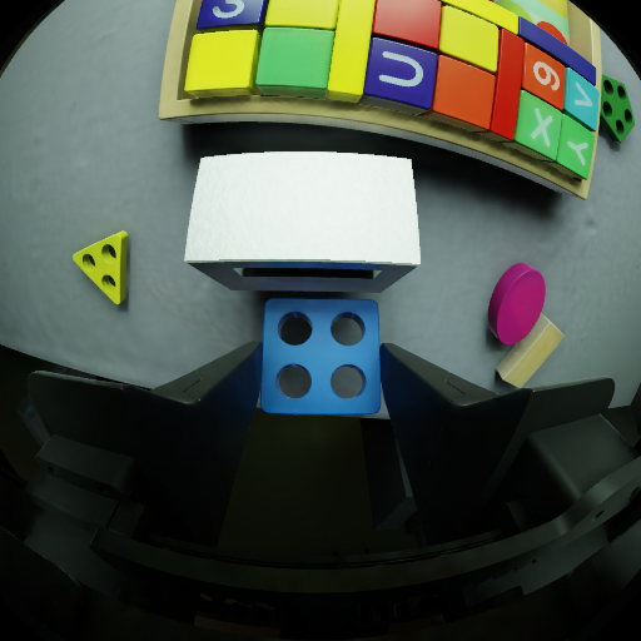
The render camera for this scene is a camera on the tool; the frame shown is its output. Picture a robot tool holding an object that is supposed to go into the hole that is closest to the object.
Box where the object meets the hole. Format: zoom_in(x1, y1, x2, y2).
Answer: zoom_in(190, 210, 500, 520)
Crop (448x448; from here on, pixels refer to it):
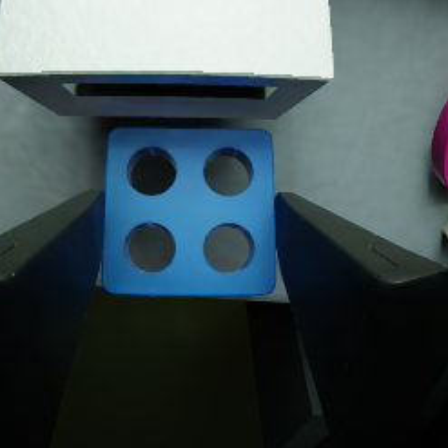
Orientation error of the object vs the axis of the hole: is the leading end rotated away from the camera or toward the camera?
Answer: away
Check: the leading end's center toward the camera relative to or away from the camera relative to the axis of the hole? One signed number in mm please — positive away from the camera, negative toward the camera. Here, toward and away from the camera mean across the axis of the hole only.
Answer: 17.3
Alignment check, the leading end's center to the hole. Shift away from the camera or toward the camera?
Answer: toward
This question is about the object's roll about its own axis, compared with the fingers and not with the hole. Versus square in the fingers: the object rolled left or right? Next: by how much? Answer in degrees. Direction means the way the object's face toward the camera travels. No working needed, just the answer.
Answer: 0°
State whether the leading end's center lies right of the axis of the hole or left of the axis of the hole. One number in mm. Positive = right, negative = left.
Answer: 5.5
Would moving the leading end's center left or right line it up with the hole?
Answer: left
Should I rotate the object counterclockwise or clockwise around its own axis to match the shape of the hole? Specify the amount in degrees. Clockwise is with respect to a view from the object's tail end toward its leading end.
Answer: clockwise, 1°
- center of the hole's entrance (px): (169, 90)
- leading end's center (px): (190, 131)
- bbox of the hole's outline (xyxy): [60, 83, 278, 99]
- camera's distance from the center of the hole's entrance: 10.1 cm
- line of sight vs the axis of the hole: 77°
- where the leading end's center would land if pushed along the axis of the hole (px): (190, 105)
